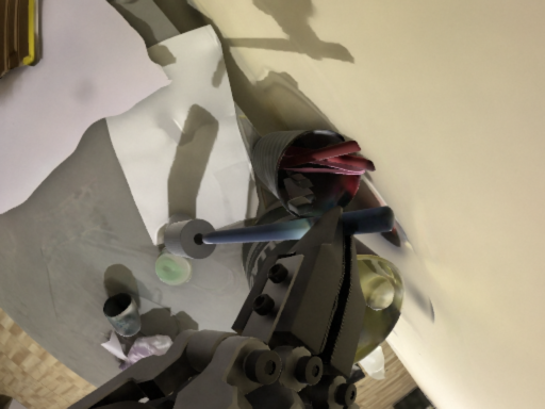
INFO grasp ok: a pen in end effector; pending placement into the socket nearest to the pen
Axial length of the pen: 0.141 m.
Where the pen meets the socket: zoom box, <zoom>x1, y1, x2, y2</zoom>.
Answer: <zoom>150, 160, 260, 270</zoom>
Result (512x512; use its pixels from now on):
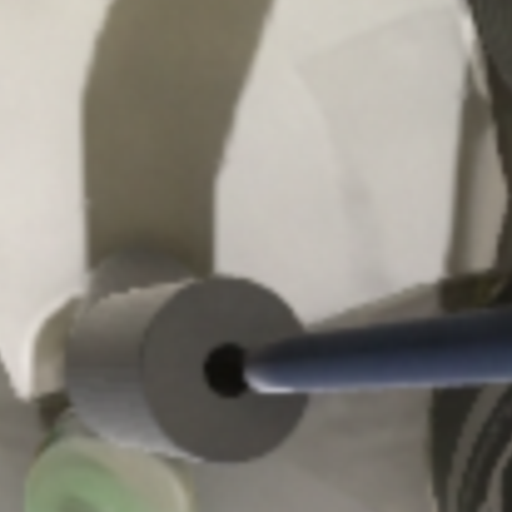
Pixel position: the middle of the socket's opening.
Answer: (229, 370)
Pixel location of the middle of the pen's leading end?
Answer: (265, 366)
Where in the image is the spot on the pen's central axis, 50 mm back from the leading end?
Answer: (430, 351)
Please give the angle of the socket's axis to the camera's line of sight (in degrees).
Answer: 21.8 degrees
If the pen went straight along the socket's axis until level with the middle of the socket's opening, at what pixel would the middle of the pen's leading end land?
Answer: (218, 365)
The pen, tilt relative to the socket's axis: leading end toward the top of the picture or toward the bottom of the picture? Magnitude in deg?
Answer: Down, 2.0 degrees
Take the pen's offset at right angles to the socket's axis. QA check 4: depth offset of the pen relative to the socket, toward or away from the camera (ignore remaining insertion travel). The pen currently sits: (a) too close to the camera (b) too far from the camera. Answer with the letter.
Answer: a
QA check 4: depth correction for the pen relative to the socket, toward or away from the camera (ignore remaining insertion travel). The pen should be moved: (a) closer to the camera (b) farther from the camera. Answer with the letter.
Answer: b
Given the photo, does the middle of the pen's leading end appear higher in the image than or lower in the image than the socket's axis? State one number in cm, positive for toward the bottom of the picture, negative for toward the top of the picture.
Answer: -0.08
